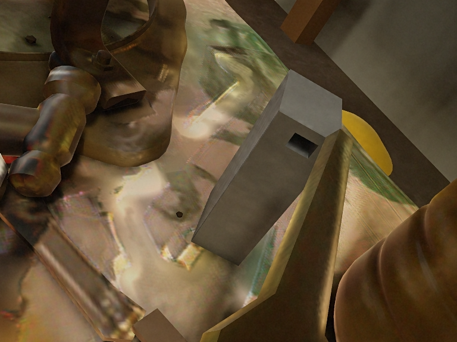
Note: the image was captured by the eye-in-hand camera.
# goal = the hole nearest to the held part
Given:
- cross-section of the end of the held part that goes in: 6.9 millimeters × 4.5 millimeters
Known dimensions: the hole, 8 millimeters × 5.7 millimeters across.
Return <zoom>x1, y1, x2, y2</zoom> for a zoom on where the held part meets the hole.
<zoom>170, 20, 440, 290</zoom>
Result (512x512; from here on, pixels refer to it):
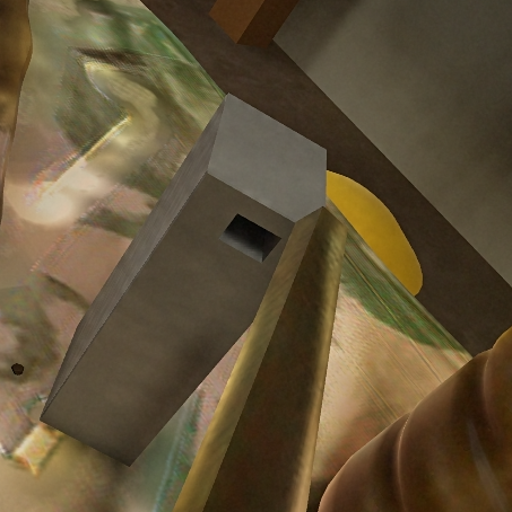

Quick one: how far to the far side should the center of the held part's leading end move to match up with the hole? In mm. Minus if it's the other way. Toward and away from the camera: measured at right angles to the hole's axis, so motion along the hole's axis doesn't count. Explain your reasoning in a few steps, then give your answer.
Leading end at (321,224), hole at (249,238)
Gap along the axis ≈ 15.2 mm
Pushed straight in, it lands at (322,170)
Its miss has a component of 73.4 px to the near side
Scale that way ≈ 5.81 px/mm
Offset = 73.4 / 5.81 = 12.6 mm
So: 12.6

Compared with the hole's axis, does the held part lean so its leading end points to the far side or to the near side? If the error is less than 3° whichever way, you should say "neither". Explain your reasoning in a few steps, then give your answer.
If it were straight, the held part would be seen about 31° from end-on
It's seen about 39° from end-on
Its tail end leans 39 - 31 = 8° to the far side, so its leading end points to the near side
So: near side

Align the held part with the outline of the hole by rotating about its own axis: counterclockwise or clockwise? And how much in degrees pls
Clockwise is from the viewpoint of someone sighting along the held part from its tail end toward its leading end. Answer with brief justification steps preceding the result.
Across its leading end, its midline runs from (309,211) to (334,236)
Matched to the hole, that would run from (305,214) to (337,233)
So it's rolled about 16° clockwise
So: 16° counterclockwise

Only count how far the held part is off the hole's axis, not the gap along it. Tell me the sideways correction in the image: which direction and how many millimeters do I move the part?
Left, 9.8 mm

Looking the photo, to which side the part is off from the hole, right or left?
Right

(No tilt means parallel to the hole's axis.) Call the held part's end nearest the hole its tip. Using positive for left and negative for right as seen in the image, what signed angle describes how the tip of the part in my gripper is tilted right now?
-8°

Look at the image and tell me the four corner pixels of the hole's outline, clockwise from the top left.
(237,213), (281,238), (261,263), (218,239)

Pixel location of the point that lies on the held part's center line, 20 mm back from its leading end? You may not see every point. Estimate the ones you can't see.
(292,332)

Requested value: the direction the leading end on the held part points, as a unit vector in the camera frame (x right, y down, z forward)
[0.34, -0.66, 0.67]

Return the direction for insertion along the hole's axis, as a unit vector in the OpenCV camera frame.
[0.22, -0.58, 0.79]

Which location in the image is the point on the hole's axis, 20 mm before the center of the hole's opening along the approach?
(237,316)

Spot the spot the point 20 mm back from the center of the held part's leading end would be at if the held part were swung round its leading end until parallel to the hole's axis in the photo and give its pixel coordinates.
(320,317)
